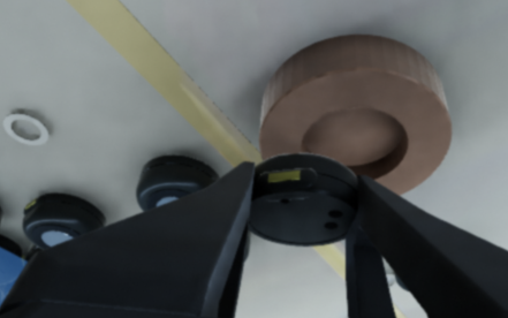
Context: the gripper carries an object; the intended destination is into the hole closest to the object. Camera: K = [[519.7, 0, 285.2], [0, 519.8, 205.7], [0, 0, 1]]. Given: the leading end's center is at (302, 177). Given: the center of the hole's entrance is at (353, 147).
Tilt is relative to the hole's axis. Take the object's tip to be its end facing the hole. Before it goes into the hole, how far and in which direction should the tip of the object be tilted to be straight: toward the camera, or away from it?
9° away from the camera

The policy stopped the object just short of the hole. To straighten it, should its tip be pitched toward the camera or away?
Its tip should be pitched away from the camera.

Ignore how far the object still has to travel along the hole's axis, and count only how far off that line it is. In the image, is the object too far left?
Yes

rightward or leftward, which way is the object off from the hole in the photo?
leftward

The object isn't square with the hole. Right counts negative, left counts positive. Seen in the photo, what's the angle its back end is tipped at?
2°

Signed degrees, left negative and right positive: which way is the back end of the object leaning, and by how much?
-2°

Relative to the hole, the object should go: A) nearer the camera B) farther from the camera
B

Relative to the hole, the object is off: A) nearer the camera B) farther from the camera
A
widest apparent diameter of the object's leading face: 102 px
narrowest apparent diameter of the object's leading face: 55 px
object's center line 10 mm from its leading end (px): (300, 212)
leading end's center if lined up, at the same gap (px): (357, 203)
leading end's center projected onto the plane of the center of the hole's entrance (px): (303, 120)
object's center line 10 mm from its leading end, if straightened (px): (302, 208)
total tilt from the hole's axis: 10°
